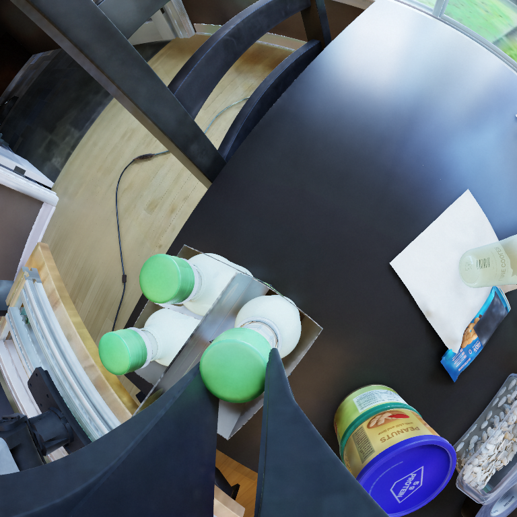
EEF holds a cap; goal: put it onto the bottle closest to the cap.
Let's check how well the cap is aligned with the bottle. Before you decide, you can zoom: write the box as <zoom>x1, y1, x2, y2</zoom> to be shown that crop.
<zoom>190, 310, 290, 410</zoom>
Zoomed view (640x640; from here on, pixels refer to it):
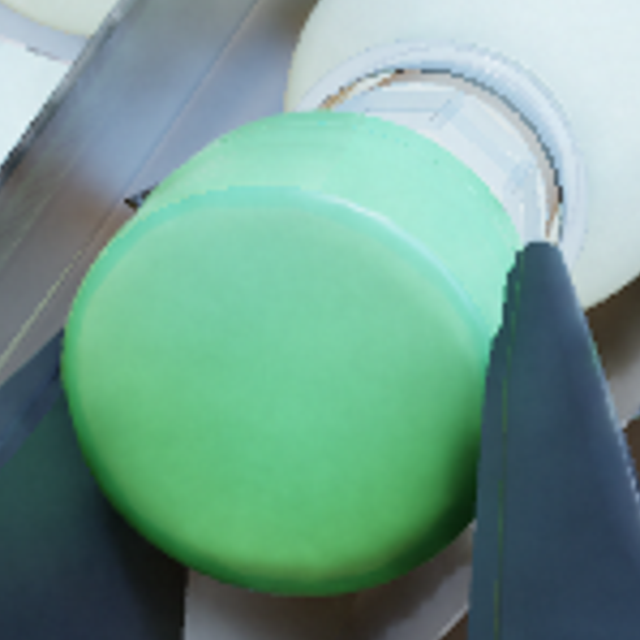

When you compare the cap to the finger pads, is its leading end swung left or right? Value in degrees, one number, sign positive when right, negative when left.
0

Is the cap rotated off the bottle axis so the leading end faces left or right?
left

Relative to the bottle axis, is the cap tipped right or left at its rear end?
right

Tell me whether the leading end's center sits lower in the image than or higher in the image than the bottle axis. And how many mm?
lower, 1 mm

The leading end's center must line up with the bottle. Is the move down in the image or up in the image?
up

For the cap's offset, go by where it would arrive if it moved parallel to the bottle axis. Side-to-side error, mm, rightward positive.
-1 mm

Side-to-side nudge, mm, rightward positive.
1 mm

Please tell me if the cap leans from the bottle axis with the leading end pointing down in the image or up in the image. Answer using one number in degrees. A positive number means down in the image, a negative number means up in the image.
-5

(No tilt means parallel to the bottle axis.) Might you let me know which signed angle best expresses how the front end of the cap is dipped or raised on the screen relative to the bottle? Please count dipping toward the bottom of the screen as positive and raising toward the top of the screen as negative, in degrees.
-5°

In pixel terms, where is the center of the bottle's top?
(387, 245)

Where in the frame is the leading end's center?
(331, 305)

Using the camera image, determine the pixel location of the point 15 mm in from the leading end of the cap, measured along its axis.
(283, 393)

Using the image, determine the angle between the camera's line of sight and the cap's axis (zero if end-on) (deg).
22 deg

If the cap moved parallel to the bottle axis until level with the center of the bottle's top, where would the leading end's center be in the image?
(372, 259)

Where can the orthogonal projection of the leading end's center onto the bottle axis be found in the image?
(348, 289)
